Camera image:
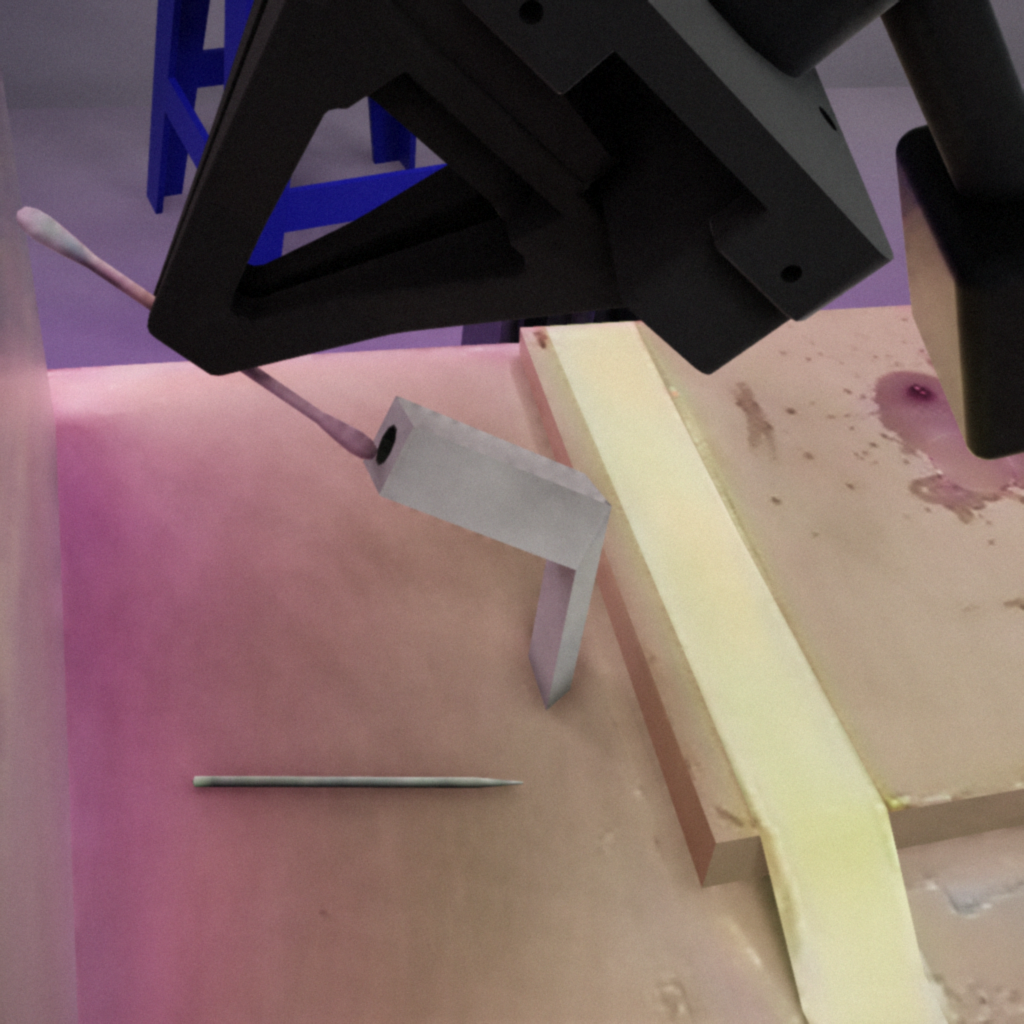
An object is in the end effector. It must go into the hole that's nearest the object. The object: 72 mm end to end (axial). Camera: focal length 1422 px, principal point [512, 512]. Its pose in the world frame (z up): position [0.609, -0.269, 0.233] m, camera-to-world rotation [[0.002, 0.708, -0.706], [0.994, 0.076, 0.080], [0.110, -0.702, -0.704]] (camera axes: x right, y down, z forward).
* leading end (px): [374, 455]
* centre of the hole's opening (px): [386, 444]
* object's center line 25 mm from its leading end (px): [265, 379]
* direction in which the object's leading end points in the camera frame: [0.68, 0.48, 0.55]
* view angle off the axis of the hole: 71°
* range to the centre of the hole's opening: 25.2 cm
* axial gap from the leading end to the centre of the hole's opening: 0.6 mm
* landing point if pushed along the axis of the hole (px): [377, 456]
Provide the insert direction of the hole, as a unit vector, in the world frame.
[-0.06, 0.90, -0.43]
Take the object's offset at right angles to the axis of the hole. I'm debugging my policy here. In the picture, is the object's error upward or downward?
Downward
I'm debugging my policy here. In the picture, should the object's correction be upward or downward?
Upward
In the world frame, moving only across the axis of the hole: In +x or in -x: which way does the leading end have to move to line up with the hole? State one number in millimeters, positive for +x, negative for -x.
-0.1
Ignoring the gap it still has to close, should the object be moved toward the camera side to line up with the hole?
Yes
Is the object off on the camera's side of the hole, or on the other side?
the other side
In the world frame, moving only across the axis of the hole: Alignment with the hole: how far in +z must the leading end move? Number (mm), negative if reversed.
+2.8
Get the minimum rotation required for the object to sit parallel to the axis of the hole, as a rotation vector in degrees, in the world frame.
[15, 1, 0]
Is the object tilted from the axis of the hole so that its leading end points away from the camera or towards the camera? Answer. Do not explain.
away
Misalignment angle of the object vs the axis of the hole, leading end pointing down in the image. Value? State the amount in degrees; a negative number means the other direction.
+12
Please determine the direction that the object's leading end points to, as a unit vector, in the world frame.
[-0.05, 0.76, -0.65]
